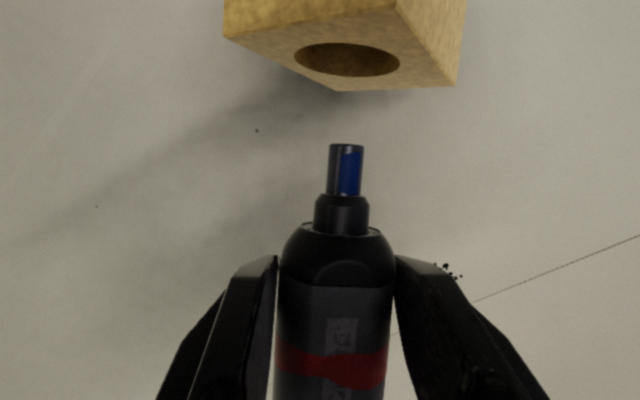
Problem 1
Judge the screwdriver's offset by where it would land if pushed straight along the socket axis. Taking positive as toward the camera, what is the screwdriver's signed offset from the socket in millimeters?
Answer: +3 mm

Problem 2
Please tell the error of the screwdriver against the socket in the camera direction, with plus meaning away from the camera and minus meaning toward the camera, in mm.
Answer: -3 mm

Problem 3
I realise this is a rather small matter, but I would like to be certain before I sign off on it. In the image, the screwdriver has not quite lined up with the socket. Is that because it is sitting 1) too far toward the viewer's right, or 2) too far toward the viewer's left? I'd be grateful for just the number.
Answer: 1

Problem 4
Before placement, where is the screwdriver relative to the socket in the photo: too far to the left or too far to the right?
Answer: It's too far to the right.
